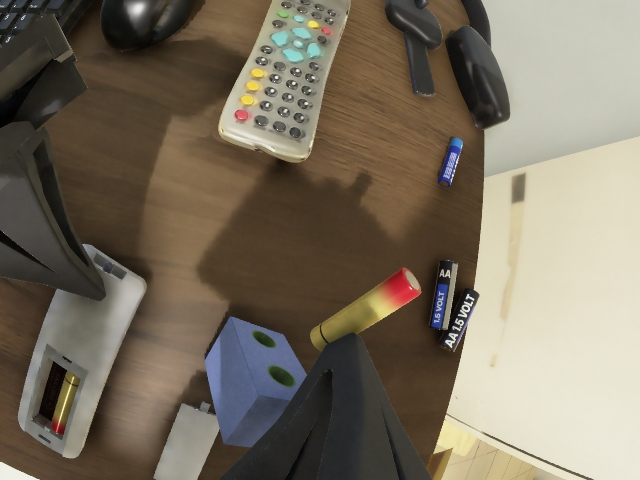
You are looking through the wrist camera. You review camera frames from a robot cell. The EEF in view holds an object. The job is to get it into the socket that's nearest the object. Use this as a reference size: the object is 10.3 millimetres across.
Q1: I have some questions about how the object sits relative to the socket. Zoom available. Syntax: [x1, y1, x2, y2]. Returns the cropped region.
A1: [190, 200, 400, 410]
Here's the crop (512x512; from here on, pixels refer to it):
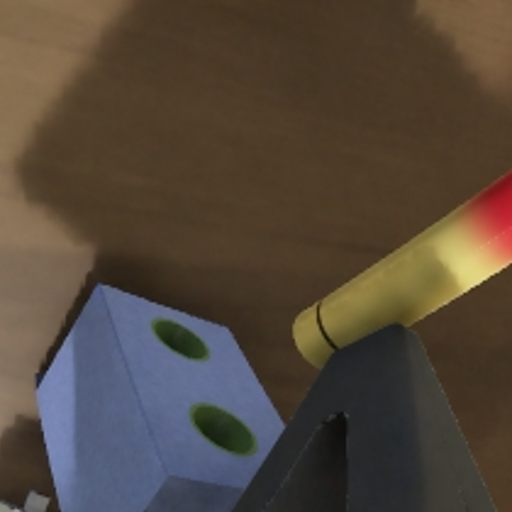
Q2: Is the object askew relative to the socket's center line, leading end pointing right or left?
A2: left
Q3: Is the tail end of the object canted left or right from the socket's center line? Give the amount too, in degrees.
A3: right, 18 deg
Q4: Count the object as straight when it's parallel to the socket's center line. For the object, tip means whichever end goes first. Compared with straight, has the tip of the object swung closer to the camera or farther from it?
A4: farther
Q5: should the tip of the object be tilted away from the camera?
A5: no
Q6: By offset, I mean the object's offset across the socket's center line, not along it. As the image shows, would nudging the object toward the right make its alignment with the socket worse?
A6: Yes
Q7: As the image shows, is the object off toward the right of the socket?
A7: Yes
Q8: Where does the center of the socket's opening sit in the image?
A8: (223, 429)
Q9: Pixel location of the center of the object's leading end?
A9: (312, 344)
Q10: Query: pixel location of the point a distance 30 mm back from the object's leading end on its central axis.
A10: (460, 251)
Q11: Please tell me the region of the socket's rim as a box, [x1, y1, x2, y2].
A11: [193, 406, 253, 453]
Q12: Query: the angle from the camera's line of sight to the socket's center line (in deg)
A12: 61 deg
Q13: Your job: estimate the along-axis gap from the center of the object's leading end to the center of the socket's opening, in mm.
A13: 22.0 mm
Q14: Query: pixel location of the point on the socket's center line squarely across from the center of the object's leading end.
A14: (293, 329)
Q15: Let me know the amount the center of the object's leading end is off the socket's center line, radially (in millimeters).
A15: 3.9 mm
